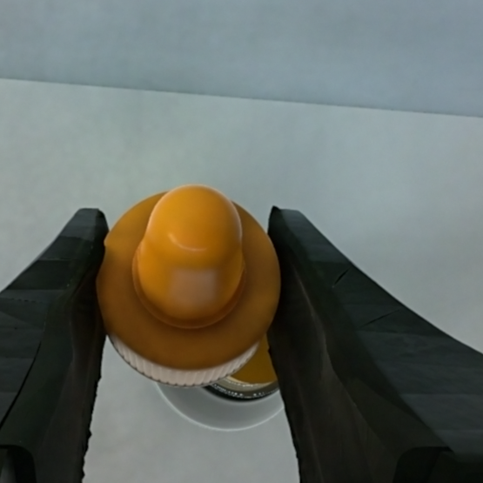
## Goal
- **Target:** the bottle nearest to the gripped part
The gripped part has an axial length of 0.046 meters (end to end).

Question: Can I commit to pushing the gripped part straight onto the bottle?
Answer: Not yet. Tilt the gripped part's tail end 5° toward the bottom of the picture, pivoting on its leading end. Move the gripped part 18.0 mm to the right and 2.7 mm toward the bottom of the picture. Then guide it straight on.
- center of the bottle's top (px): (254, 327)
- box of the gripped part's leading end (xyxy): [100, 219, 268, 387]
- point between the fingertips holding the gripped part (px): (184, 248)
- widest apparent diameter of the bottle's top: 110 px
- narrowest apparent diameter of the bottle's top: 104 px
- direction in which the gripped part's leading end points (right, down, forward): [0.01, 0.40, 0.92]
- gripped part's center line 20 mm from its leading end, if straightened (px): (189, 283)
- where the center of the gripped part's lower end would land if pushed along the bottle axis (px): (179, 316)
